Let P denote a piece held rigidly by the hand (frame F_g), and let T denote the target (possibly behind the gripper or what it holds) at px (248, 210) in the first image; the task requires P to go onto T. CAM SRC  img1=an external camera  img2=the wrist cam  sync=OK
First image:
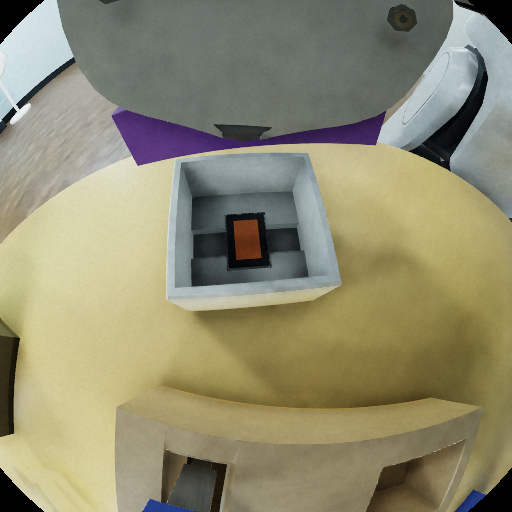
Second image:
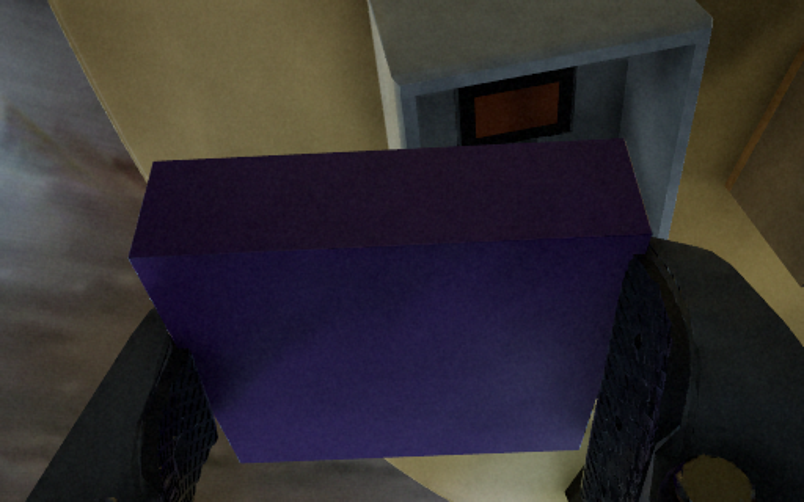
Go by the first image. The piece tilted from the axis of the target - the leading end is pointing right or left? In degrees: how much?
8° right
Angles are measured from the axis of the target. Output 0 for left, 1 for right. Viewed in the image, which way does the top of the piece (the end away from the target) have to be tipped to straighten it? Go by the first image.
1
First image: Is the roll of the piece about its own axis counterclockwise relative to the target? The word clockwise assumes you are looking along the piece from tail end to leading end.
no
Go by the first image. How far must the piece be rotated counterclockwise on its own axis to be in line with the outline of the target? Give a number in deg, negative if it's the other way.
+3
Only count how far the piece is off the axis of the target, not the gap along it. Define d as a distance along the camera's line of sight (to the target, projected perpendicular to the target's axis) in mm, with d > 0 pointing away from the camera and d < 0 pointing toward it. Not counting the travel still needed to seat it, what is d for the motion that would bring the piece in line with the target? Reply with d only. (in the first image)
-34.8
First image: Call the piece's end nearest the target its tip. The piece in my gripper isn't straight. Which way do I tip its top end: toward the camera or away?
Toward the camera.
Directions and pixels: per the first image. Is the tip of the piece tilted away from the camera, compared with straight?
No
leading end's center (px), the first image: (251, 98)
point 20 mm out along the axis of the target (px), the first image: (250, 172)
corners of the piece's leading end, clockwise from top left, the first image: (181, 85), (316, 73), (376, 146), (137, 166)
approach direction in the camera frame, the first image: [-0.06, 0.33, 0.94]
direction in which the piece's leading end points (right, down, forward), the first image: [0.07, 0.47, 0.88]
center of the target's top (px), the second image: (551, 180)
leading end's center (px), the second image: (398, 285)
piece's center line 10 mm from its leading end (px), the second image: (399, 334)
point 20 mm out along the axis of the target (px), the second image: (585, 248)
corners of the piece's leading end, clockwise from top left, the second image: (152, 159), (624, 136), (565, 370), (249, 383)
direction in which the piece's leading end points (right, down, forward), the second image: [-0.02, -0.79, 0.62]
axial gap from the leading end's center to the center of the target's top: 22.7 mm
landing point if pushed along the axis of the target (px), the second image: (379, 201)
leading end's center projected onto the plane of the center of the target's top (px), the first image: (248, 142)
